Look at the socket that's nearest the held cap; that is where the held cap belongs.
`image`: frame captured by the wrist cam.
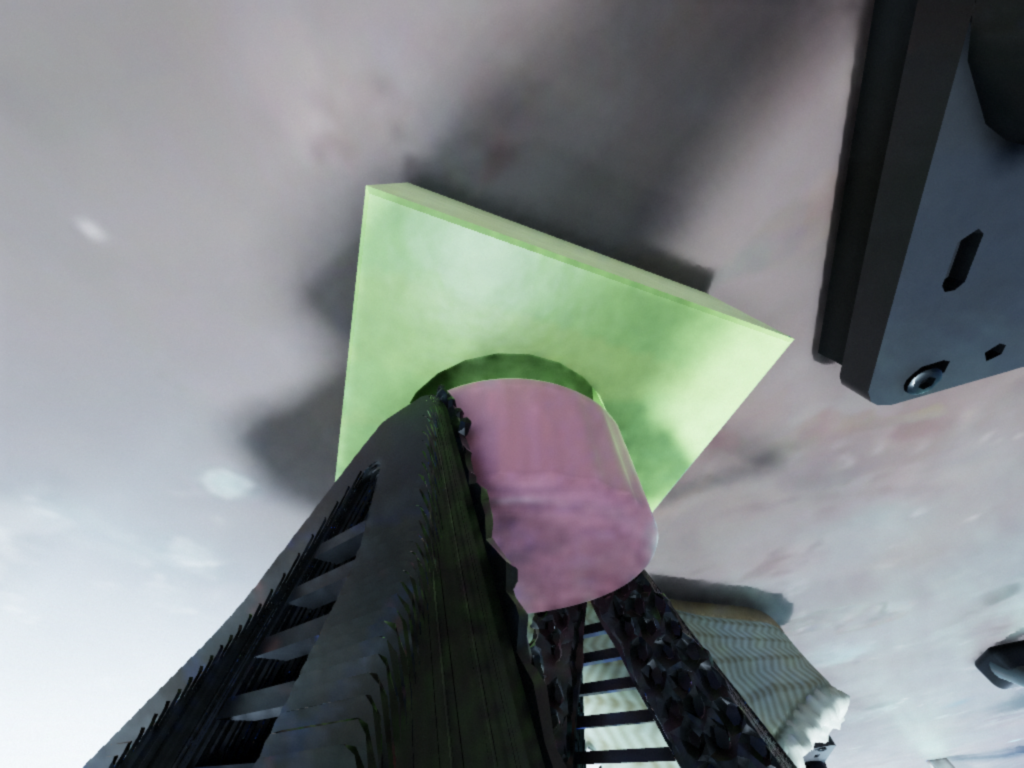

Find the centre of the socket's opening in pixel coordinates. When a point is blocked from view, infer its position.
x=506, y=447

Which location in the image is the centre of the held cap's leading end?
x=506, y=458

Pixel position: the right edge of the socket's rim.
x=609, y=437

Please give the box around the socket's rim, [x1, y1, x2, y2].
[398, 353, 609, 514]

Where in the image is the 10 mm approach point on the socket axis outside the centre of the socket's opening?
x=508, y=475

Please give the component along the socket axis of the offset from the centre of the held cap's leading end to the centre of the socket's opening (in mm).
7.7

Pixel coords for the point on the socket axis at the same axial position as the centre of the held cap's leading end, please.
x=508, y=468

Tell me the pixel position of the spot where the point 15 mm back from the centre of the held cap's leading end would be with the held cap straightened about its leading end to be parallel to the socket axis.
x=511, y=511

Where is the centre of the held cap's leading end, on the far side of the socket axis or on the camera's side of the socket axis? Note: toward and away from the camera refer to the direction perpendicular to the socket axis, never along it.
camera's side

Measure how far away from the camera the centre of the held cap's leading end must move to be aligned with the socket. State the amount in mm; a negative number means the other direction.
3.5

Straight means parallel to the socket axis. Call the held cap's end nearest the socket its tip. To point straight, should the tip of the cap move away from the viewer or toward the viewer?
away

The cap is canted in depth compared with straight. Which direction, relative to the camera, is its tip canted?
Toward the camera

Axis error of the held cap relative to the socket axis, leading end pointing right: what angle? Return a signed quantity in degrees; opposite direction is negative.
1
